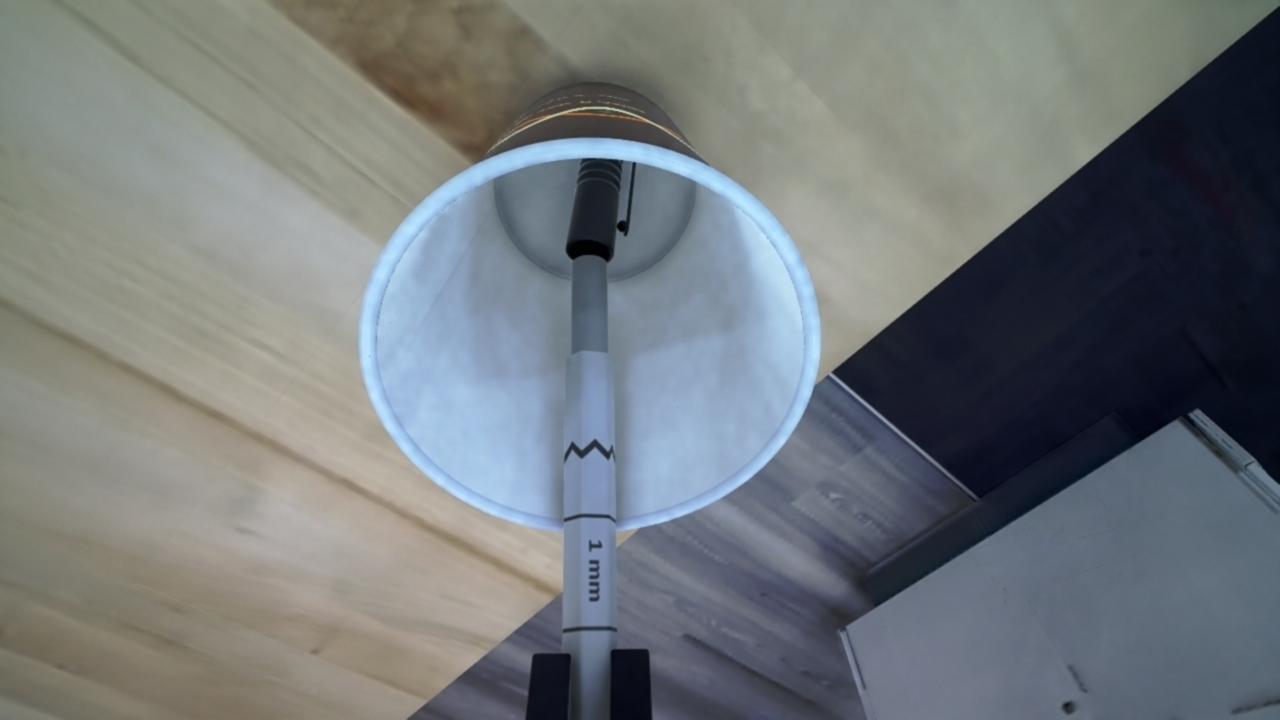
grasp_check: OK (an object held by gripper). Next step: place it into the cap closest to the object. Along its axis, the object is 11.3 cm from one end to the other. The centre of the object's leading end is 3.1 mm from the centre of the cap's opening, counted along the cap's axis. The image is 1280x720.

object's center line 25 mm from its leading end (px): (589, 353)
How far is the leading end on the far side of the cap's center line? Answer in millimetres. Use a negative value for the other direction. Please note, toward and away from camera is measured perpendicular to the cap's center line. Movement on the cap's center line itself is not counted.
0.5
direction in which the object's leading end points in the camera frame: [-0.03, -0.90, 0.43]
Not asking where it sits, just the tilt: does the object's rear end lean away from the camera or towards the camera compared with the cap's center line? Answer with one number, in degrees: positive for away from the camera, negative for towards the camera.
-1
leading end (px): (589, 264)
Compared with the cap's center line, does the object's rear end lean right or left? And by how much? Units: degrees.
6° right
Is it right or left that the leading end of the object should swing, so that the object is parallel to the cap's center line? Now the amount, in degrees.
6° right
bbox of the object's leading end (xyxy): [571, 254, 607, 274]
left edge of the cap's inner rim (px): (569, 250)
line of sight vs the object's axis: 57°
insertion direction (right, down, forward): [0.08, -0.90, 0.43]
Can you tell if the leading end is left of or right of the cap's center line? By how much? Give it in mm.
0.4 mm right
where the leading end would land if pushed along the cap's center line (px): (590, 254)
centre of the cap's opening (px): (589, 253)
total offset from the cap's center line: 0.6 mm
